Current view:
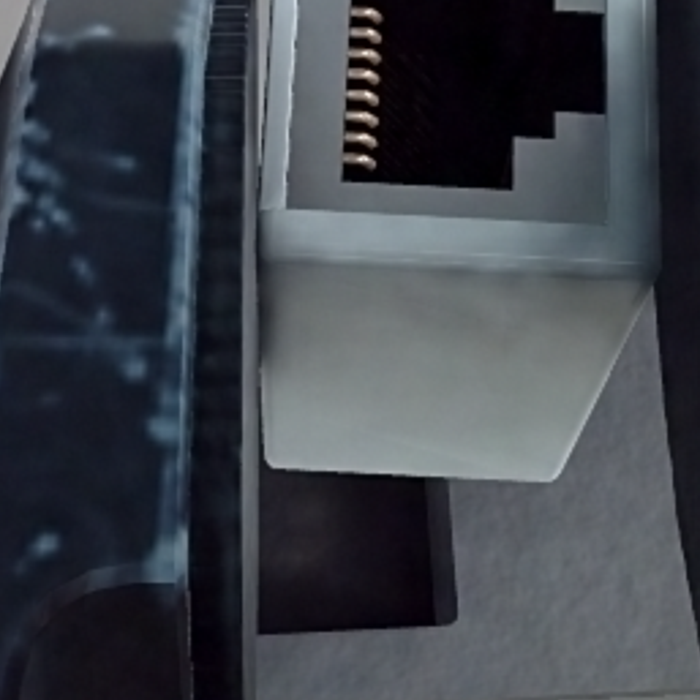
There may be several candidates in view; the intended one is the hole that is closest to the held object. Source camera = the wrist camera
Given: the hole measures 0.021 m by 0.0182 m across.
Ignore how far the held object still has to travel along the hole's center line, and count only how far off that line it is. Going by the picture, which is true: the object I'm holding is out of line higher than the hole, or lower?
higher

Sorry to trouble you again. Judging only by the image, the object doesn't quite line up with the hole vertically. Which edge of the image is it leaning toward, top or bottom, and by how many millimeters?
Top, 1.5 mm

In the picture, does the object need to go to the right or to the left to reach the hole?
It needs to go to the left.

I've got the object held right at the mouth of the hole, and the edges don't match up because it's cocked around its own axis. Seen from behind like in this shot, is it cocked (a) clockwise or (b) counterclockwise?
a
